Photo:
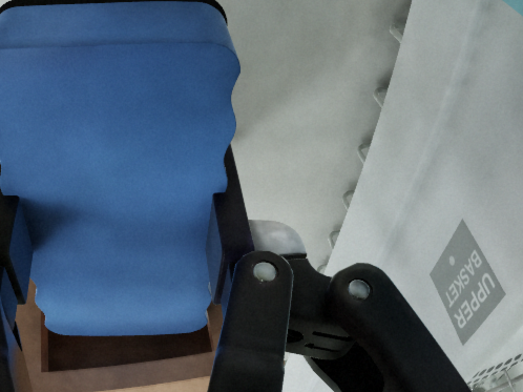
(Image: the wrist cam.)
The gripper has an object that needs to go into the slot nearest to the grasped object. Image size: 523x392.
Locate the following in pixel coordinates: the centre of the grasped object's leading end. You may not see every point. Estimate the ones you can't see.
(127, 308)
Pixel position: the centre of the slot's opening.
(124, 329)
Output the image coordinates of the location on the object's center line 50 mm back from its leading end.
(119, 211)
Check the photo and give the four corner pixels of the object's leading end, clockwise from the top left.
(62, 284), (192, 280), (198, 333), (58, 336)
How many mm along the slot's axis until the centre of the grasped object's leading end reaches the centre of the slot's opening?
2.2 mm
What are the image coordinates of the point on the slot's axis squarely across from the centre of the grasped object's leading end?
(123, 326)
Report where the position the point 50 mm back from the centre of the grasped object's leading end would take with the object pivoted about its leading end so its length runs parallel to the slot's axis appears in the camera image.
(105, 212)
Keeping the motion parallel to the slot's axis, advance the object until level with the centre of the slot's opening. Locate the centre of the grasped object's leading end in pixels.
(128, 312)
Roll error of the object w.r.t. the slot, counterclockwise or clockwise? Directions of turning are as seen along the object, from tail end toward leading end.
clockwise
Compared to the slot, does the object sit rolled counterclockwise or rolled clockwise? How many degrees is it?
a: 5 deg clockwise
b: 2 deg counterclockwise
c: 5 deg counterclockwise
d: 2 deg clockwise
a
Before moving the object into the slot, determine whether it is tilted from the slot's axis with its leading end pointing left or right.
left
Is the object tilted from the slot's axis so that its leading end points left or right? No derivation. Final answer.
left
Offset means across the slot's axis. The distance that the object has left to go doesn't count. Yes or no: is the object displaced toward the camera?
No
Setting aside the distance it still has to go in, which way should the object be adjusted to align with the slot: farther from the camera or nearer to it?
Nearer
